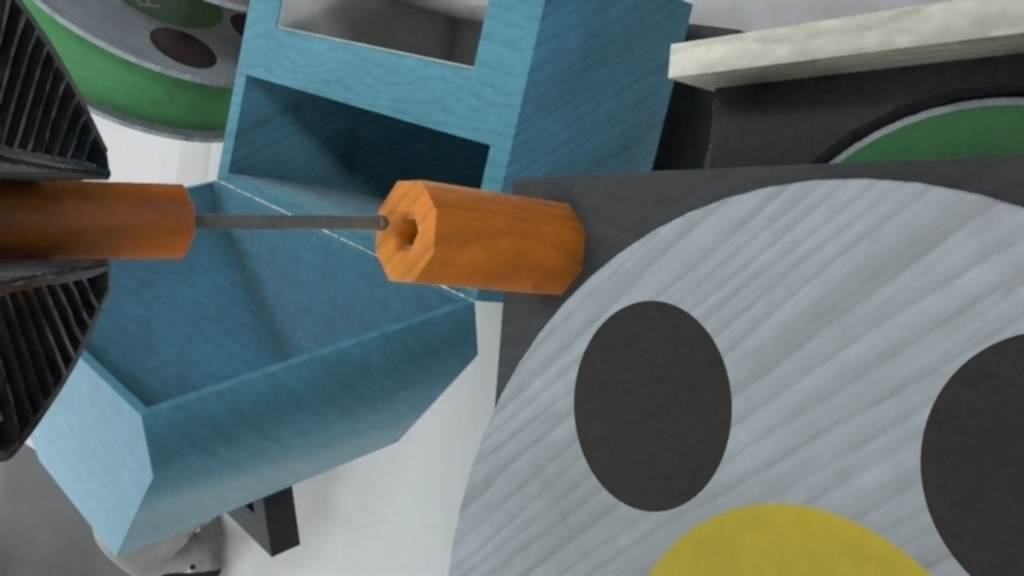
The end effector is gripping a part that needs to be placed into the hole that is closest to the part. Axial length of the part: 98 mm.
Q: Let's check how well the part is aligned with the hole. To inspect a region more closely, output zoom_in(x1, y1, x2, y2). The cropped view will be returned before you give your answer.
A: zoom_in(260, 110, 470, 320)
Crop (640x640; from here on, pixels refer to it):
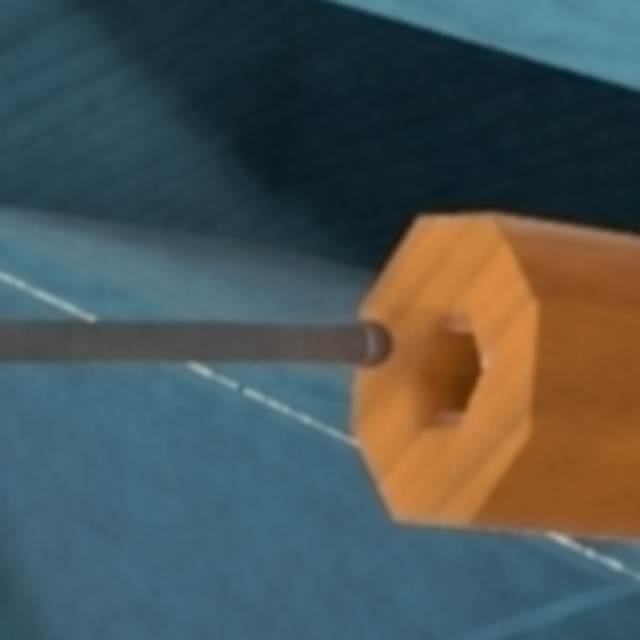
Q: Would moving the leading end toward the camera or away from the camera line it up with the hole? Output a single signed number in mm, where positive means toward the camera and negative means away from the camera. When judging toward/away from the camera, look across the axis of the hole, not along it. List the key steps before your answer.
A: Leading end at (389, 344), hole at (440, 369)
Gap along the axis ≈ 0.9 mm
Pushed straight in, it lands at (399, 345)
Its miss has a component of 43.2 px away from the camera
Scale that way ≈ 8.0 px/mm
Offset = 43.2 / 8.0 = 5.4 mm
Final answer: 5.4
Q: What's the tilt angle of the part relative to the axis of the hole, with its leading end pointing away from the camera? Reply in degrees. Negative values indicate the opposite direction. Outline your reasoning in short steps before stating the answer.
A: Leading end at (389, 344)
20 mm back along its center line: (148, 342)
If it were straight, that would be at (147, 313)
The difference has a component of 2.3 px toward the camera
At about 7.51 px/mm, that's 2.3 / 7.51 = 0.3 mm
Its rear end leans asin(0.3 / 20) = 1° that way, so its leading end points away from the camera
Final answer: 1
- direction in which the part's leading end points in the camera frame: [0.75, -0.03, 0.66]
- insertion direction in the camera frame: [0.75, 0.07, 0.66]
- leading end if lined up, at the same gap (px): (429, 368)
